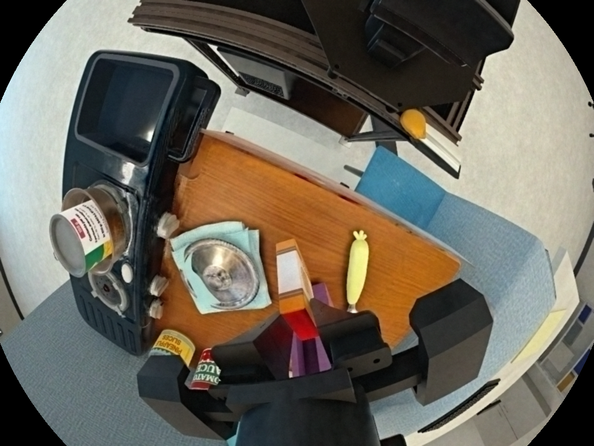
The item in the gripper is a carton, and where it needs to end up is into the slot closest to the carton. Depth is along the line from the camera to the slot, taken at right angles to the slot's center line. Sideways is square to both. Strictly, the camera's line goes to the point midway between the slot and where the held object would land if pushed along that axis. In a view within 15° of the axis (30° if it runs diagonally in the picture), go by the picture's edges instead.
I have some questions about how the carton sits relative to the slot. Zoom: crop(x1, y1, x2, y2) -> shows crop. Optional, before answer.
crop(240, 220, 420, 400)
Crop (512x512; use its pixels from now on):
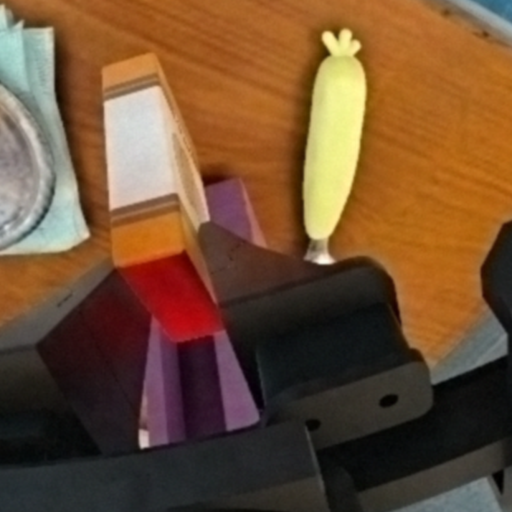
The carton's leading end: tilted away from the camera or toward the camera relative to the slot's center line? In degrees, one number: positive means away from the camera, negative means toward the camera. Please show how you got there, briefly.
If it were straight, the carton would be seen about 40° from end-on
It's seen about 35° from end-on
Its back end leans 40 - 35 = 5° toward the camera, so its leading end points away from the camera
=> 5
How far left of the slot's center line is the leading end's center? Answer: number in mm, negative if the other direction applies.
-20.1
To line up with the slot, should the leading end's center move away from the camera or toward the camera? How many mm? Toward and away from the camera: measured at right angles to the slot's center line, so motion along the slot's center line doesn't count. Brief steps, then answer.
Leading end at (186, 238), slot at (188, 359)
Gap along the axis ≈ 32.2 mm
Pushed straight in, it lands at (212, 287)
Its miss has a component of 49.5 px away from the camera
Scale that way ≈ 2.4 px/mm
Offset = 49.5 / 2.4 = 20.6 mm
=> toward, 20.6 mm
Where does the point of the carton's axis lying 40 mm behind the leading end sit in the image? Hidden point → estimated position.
(146, 162)
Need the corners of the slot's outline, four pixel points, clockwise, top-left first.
(155, 278), (203, 266), (230, 454), (169, 464)
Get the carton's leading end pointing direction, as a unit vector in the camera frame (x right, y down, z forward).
[0.30, 0.77, 0.57]
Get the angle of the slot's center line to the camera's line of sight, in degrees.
30°
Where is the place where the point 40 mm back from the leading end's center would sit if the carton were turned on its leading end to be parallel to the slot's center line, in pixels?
(143, 155)
